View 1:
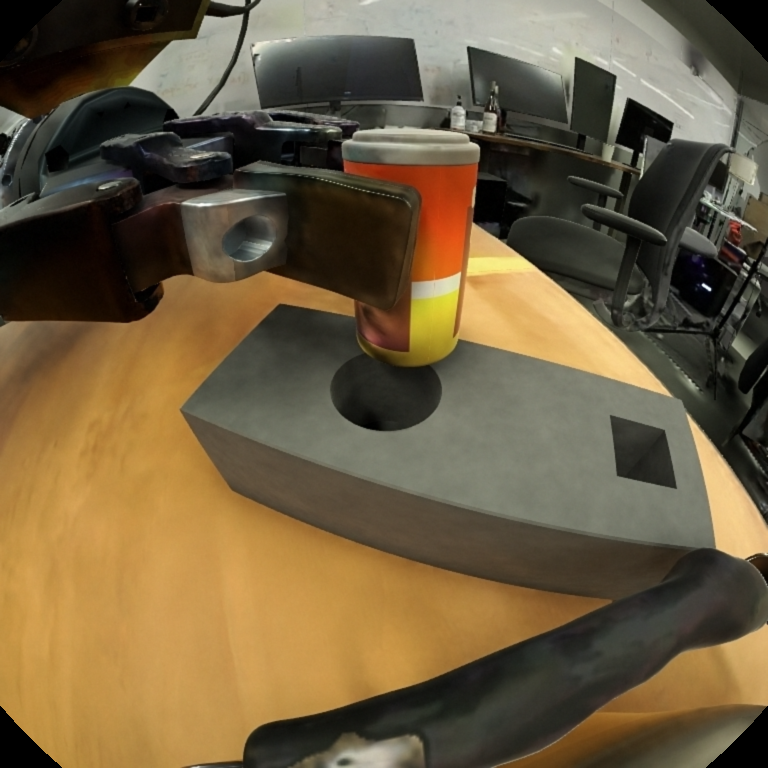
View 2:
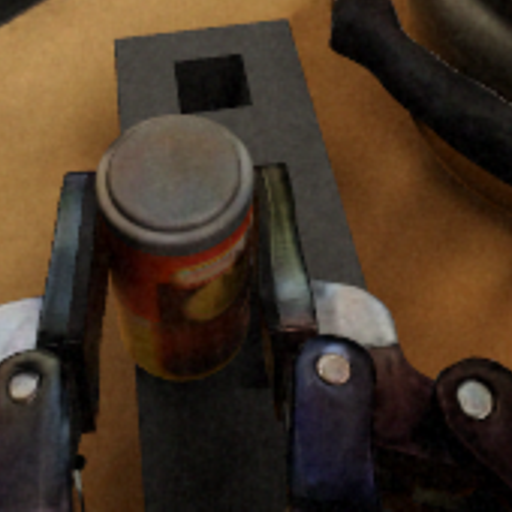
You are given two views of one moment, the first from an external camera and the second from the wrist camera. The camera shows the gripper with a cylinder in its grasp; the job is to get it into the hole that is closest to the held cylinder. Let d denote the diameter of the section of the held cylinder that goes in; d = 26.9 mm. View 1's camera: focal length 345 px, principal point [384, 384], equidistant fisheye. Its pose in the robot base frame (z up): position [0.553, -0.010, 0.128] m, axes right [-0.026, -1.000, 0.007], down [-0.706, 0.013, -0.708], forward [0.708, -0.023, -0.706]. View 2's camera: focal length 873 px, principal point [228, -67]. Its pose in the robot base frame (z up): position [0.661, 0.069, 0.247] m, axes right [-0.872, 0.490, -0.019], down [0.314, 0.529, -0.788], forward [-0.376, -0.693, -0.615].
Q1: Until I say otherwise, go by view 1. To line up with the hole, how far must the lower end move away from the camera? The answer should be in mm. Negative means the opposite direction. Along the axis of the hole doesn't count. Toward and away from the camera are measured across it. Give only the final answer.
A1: -13.9

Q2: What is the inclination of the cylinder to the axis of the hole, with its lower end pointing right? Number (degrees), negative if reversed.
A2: 1
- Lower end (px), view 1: [407, 334]
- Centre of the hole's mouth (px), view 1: [386, 386]
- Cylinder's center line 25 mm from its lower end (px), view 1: [409, 246]
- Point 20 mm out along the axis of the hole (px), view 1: [387, 317]
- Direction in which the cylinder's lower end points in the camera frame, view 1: [0.02, 0.71, 0.71]
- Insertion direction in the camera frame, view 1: [-0.01, 0.71, 0.71]
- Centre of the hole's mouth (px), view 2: [255, 323]
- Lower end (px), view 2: [184, 316]
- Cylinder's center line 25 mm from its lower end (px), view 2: [180, 250]
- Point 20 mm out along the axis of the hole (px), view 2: [255, 271]
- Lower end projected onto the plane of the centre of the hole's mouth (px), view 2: [186, 330]
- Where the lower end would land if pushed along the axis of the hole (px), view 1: [406, 350]
